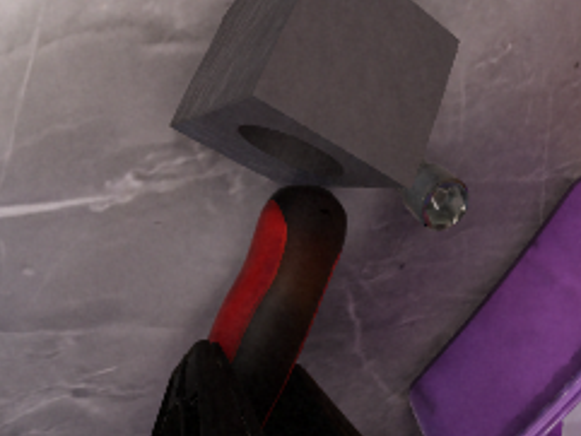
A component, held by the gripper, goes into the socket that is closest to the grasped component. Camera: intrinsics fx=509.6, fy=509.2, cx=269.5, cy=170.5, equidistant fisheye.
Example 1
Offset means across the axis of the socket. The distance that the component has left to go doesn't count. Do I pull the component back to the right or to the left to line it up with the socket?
left
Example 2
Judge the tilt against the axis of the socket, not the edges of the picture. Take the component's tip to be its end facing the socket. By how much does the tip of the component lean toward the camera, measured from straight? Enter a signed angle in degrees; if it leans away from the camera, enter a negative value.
-3°
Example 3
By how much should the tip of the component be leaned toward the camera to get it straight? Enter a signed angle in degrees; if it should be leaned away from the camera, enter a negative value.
3°
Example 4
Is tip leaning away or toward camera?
away
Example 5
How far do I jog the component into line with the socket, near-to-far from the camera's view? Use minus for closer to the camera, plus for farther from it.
-7.2 mm
